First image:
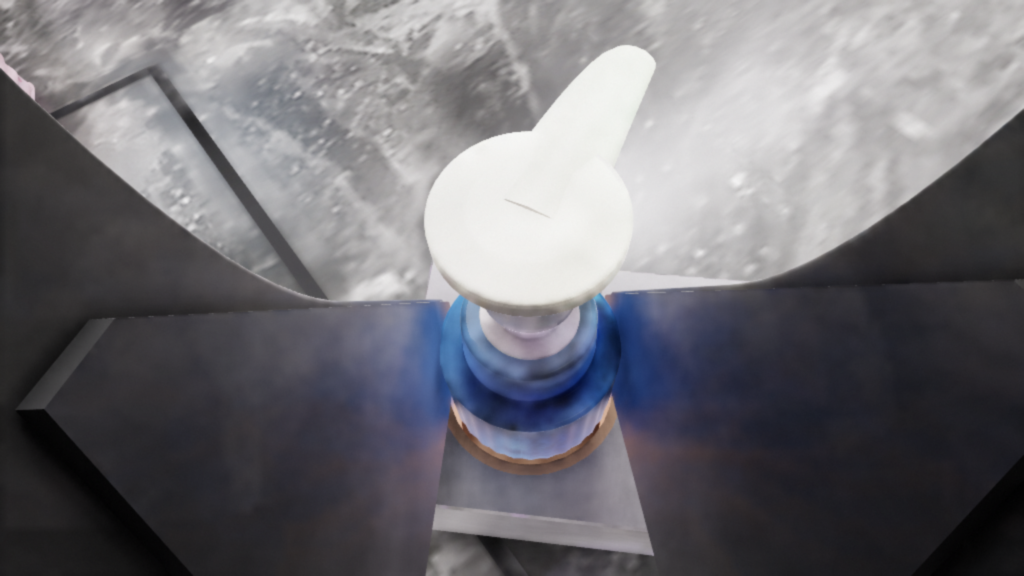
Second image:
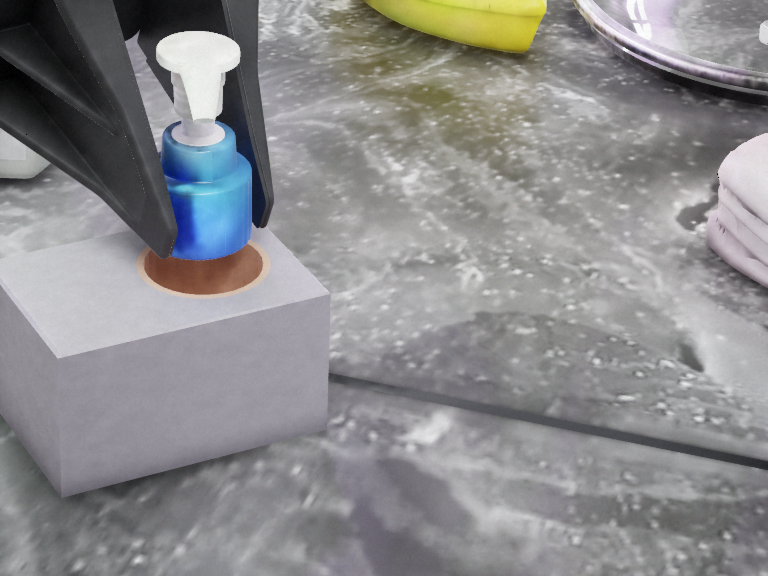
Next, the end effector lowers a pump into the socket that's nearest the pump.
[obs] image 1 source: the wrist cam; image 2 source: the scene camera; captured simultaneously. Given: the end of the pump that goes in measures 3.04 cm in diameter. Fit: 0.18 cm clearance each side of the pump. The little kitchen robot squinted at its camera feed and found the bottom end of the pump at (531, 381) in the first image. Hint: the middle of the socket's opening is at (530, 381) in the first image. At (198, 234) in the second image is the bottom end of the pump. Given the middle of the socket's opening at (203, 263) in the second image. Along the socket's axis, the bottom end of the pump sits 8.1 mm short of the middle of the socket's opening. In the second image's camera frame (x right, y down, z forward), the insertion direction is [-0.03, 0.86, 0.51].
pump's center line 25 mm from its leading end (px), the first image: (530, 329)
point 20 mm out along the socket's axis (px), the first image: (530, 344)
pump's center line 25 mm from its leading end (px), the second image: (198, 156)
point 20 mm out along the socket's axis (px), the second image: (203, 201)
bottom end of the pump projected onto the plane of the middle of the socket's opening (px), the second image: (197, 259)
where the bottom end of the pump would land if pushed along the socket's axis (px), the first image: (531, 394)

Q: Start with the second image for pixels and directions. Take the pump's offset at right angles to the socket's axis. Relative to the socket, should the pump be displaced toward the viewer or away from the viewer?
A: Toward the viewer

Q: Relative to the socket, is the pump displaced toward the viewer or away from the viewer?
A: Away from the viewer
